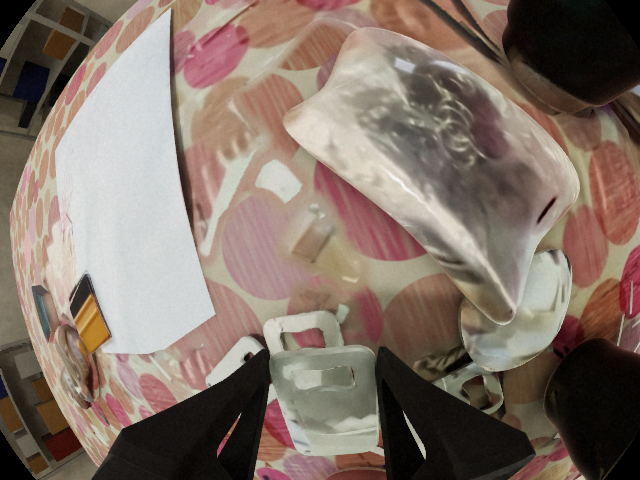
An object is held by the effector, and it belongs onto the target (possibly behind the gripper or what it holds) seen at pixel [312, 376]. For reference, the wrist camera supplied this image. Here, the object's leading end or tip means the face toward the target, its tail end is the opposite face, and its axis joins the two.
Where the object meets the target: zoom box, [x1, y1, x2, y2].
[190, 190, 480, 480]
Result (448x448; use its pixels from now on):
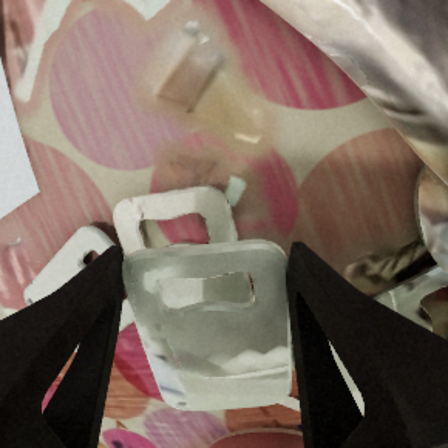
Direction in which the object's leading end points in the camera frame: [0.04, -0.18, 0.98]
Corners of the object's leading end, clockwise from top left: x=115, y=247, x=285, y=232, x=290, y=395, x=168, y=403
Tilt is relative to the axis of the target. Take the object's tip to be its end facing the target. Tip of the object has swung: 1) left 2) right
1
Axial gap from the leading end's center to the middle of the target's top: 29.4 mm
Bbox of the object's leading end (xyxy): [115, 232, 290, 403]
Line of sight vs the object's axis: 48.3°
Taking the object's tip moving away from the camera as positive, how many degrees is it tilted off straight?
-4.3°
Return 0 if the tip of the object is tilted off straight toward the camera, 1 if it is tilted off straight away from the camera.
0
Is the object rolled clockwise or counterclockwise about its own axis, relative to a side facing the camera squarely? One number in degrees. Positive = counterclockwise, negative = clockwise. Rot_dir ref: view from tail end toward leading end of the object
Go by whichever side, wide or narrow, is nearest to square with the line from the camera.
7.2
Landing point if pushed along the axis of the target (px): x=231, y=294
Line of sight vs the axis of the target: 36.1°
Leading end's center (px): x=216, y=339
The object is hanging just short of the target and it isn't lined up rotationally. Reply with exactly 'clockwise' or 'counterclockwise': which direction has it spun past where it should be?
clockwise
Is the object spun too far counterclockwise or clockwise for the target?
Clockwise
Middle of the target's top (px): x=189, y=287
